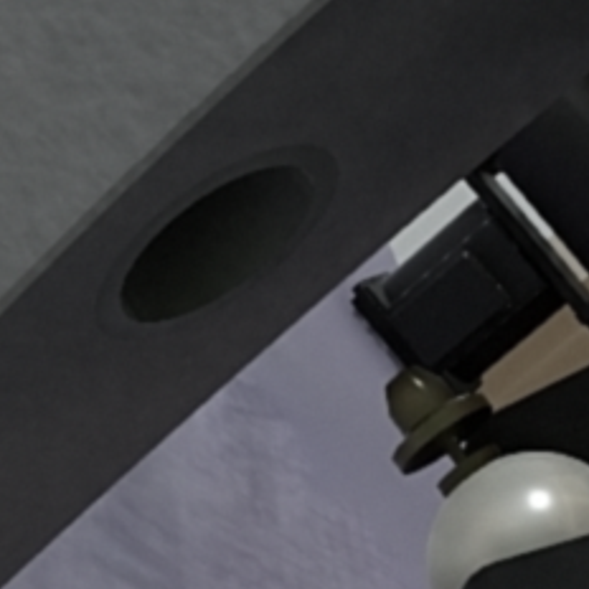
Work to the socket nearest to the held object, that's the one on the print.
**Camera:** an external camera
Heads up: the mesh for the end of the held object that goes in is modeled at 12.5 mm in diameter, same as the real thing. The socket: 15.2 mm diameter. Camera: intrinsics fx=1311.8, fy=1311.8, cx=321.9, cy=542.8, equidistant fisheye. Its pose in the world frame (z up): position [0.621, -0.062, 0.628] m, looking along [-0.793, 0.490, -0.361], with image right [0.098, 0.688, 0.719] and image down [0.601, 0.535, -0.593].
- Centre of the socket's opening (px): [219, 246]
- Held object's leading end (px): [399, 375]
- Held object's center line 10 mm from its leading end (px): [497, 508]
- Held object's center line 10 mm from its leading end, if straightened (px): [498, 507]
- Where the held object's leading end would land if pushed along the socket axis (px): [262, 196]
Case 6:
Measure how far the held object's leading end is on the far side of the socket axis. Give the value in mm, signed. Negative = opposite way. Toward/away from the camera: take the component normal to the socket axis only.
-2.3
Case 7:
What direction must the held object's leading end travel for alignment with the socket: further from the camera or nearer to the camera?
Further
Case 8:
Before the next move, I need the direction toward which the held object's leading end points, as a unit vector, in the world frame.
[-0.69, -0.72, 0.00]
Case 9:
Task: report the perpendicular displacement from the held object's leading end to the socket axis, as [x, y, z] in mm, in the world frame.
[-0.8, 0.7, -4.6]
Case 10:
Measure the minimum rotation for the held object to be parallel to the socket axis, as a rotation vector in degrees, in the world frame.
[0, 0, 1]
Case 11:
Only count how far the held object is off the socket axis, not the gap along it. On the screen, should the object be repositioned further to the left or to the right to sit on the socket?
It should be repositioned further to the left.
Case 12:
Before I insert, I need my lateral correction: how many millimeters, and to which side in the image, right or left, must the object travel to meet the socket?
4.1 mm, left
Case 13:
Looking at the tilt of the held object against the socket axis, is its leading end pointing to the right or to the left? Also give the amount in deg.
0°
